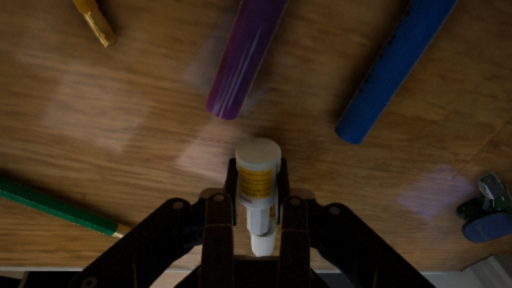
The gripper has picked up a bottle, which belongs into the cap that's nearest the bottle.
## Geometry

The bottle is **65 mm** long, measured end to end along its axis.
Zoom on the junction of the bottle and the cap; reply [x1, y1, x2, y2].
[190, 160, 310, 280]
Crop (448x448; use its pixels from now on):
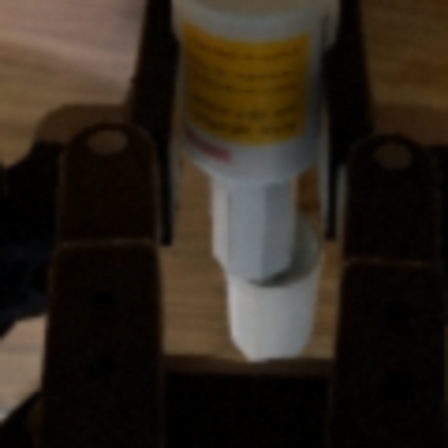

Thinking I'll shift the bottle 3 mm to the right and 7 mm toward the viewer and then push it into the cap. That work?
Not yet. That move goes the wrong way. Tilt the bottle's rear end 5° toward the viewer, pivoting on its leading end. Shift the bottle 3 mm to the right and 7 mm away from the viewer. Then guide it straight in.

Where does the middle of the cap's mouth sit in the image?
(273, 243)

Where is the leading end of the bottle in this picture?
(254, 248)

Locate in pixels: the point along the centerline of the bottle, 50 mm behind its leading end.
(255, 36)

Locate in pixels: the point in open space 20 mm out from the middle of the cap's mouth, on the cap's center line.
(274, 177)

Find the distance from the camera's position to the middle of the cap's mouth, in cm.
23.1 cm

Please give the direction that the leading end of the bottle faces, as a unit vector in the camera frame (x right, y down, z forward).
[0.00, 0.81, 0.58]

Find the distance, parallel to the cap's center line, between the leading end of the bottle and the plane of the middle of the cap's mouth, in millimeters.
8 mm

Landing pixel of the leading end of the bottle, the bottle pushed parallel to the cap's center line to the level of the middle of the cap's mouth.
(254, 274)
